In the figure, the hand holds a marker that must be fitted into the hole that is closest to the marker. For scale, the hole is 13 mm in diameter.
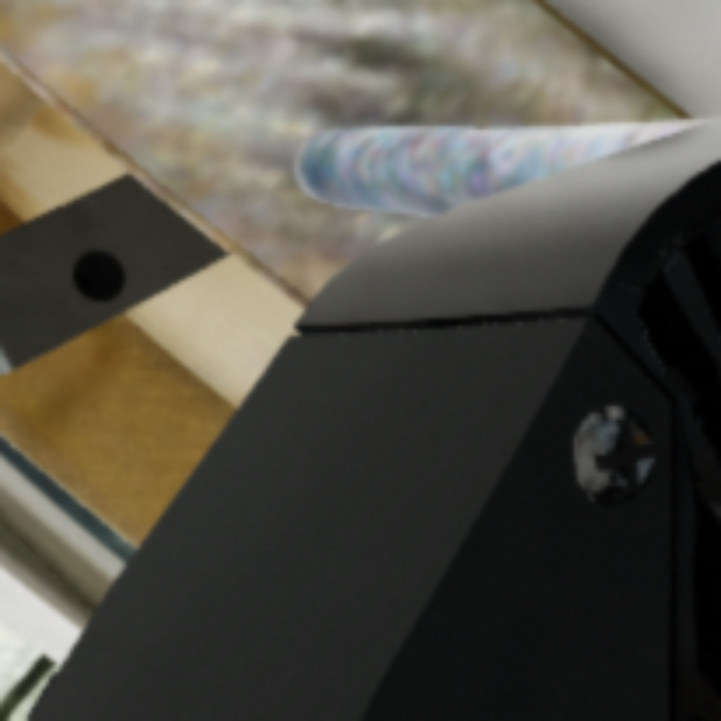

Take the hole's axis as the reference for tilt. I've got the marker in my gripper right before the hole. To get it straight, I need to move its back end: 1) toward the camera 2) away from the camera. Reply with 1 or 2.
2
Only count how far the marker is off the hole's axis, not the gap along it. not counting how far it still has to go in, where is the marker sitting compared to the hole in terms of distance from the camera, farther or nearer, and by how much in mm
nearer, 2.2 mm
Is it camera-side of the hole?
Yes.
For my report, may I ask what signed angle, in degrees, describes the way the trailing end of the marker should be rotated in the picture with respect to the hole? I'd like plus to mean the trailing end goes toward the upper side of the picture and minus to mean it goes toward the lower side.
+12°
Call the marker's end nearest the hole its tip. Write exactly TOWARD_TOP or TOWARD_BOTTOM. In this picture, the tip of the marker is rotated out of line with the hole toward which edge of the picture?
TOWARD_TOP
